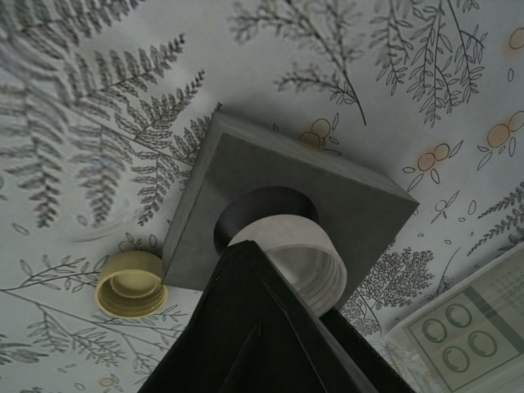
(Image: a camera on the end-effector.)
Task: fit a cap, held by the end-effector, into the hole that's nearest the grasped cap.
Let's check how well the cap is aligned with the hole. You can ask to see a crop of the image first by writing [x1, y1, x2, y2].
[140, 140, 350, 350]
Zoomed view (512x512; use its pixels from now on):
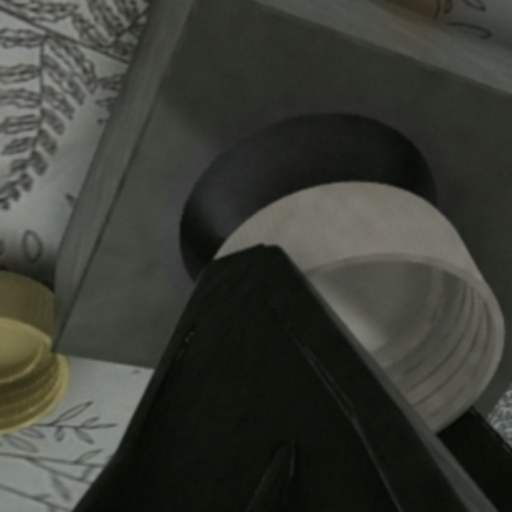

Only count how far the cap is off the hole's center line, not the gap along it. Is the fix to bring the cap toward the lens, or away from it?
Toward the lens, 4.8 mm.

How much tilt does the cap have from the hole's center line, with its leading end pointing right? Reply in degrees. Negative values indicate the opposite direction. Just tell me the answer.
+2

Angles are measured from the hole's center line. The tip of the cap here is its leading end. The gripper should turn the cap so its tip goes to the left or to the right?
So the tip goes to the left.

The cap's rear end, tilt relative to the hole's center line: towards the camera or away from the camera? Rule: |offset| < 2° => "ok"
ok
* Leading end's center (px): [333, 285]
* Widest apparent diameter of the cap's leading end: 263 px
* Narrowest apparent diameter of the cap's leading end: 190 px
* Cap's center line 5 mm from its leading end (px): [340, 309]
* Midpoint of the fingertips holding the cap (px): [393, 320]
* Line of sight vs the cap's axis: 45°
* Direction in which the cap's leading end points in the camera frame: [-0.18, -0.53, 0.83]
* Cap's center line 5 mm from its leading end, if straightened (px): [341, 308]
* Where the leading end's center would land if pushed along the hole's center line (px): [319, 249]
